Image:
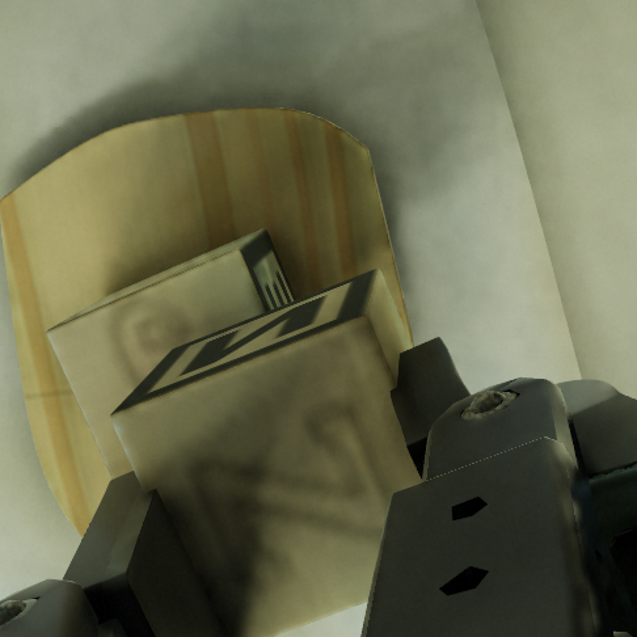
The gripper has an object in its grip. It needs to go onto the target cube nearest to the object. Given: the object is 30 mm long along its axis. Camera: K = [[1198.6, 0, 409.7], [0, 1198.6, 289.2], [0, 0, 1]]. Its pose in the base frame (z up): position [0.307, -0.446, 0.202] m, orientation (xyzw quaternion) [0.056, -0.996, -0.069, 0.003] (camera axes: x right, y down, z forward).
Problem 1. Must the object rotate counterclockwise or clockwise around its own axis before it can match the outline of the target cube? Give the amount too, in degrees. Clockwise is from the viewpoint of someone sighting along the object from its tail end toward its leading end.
1° counterclockwise
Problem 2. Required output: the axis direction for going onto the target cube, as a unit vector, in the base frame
[0.00, 0.00, -1.00]
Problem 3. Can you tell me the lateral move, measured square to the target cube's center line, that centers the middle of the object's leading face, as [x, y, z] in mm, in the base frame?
[18.9, 0.4, 0.0]
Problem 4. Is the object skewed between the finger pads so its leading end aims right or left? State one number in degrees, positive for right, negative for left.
+5
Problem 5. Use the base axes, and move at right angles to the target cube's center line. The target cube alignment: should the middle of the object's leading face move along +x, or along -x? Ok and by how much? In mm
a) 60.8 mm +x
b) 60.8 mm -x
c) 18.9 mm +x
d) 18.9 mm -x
c
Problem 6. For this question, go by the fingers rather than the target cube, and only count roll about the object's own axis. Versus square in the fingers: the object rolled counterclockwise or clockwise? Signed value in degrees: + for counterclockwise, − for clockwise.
-1
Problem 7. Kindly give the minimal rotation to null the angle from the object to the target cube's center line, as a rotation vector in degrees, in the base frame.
[2, 0, 0]
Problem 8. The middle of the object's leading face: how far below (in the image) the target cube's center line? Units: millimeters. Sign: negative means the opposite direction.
+1.7
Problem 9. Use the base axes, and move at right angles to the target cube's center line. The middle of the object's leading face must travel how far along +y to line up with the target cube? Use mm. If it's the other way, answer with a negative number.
+0.4
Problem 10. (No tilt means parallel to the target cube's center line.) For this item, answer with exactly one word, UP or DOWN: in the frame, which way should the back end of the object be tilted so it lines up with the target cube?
UP
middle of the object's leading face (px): (318, 410)
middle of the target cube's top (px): (183, 387)
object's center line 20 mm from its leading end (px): (304, 458)
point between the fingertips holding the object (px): (310, 478)
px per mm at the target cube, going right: 7.3
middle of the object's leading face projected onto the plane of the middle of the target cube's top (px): (321, 399)
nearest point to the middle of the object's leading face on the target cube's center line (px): (174, 398)
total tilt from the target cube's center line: 2°
